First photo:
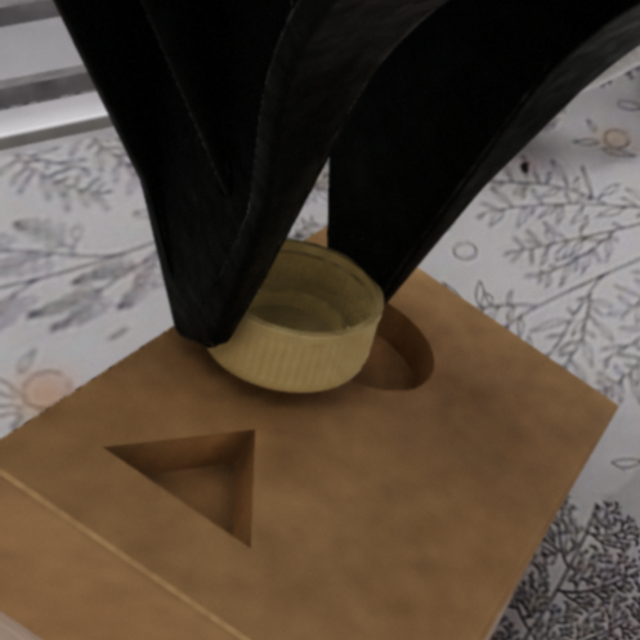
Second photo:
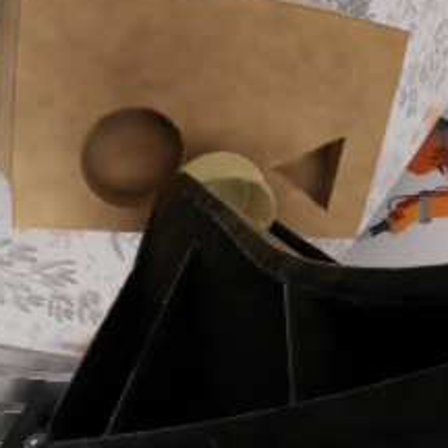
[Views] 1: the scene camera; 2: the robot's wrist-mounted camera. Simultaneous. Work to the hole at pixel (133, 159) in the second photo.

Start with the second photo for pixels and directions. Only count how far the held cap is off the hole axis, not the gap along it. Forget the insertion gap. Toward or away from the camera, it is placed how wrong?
Too far away from the camera
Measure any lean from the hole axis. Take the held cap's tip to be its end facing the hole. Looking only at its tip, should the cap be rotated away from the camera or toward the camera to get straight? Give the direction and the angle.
Away from the camera, 12.0°
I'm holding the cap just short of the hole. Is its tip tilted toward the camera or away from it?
Toward the camera.
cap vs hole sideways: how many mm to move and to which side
20 mm, left
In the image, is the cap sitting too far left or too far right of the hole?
Right
